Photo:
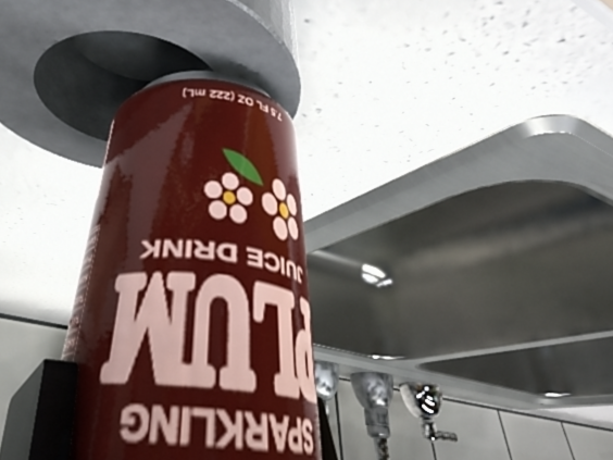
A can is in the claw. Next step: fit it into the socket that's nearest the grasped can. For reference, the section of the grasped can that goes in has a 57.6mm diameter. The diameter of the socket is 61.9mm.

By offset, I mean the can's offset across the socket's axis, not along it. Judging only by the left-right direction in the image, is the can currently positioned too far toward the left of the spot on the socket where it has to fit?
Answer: No
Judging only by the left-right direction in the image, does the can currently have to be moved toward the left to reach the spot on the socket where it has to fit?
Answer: Yes
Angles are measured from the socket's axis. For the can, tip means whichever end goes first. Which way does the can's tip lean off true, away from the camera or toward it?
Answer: Toward
